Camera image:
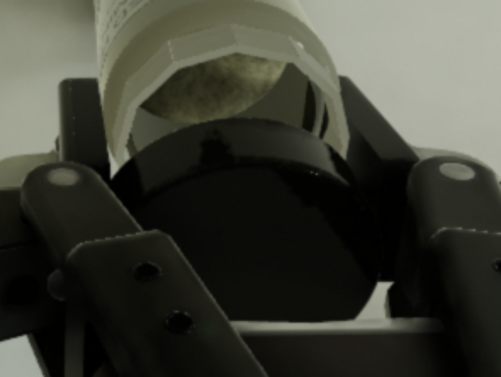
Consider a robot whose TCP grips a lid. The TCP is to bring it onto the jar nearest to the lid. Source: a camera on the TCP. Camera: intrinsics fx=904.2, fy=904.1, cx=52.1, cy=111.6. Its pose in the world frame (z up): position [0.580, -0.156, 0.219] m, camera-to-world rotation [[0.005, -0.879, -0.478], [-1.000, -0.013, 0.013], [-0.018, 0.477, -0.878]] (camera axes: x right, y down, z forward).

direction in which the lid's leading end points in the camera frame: [-0.02, -0.54, 0.84]
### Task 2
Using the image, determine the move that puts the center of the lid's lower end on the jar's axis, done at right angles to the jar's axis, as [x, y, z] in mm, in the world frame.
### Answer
[11.2, -1.0, 0.0]
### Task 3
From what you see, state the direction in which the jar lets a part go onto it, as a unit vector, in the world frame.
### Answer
[0.00, 0.00, -1.00]
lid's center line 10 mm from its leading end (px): [237, 270]
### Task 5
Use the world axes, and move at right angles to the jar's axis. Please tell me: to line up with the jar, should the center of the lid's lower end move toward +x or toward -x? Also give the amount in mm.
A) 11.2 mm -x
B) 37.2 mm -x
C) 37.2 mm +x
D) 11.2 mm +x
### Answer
D
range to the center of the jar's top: 15.3 cm
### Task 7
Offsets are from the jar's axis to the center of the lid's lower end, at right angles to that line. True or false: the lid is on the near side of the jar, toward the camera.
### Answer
False
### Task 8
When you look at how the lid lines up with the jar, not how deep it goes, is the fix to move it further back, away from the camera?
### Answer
No
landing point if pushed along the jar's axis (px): [220, 207]
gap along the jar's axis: 6.3 mm
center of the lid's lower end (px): [225, 229]
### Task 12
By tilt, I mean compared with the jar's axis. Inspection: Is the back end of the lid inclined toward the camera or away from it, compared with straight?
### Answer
The back end is inclined 4.3° away from the camera.
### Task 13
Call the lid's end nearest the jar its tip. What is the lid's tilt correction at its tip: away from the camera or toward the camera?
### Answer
The tip needs 4.3° away from the camera.
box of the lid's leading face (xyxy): [91, 116, 360, 325]
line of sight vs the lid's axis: 41.3 deg
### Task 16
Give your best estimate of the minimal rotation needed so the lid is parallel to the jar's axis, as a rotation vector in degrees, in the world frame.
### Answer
[-2, 4, 0]
